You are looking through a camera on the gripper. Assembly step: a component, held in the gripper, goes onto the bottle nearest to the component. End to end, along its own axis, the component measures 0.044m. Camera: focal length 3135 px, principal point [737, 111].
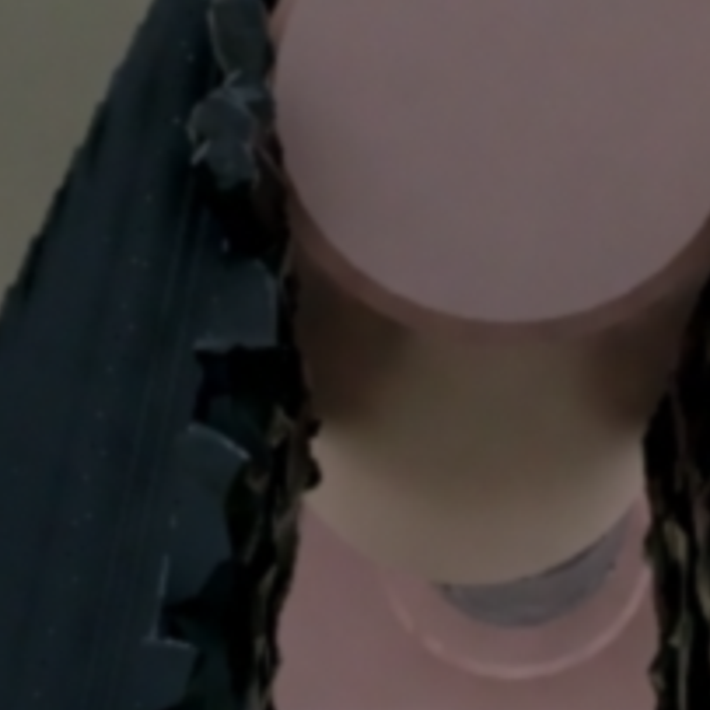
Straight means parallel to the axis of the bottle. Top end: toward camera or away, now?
toward
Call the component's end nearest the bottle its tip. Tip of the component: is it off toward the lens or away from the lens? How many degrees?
Away from the lens, 6.3°
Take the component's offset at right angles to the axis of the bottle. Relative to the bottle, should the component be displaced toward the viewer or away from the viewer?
Away from the viewer
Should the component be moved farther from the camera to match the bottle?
Yes
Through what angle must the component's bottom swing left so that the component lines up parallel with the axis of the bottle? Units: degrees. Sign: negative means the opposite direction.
-0.8
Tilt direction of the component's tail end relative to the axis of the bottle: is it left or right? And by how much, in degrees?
0.8° right
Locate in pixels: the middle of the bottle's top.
[522, 482]
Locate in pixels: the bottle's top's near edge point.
[512, 582]
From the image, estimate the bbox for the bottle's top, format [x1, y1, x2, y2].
[420, 385, 624, 581]
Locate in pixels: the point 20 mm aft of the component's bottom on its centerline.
[485, 279]
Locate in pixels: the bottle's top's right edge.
[625, 492]
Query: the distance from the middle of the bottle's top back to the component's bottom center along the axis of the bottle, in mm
20
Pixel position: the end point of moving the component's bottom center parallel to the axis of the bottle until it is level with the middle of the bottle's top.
[462, 513]
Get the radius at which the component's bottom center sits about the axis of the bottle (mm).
3
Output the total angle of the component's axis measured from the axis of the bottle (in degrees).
6.3
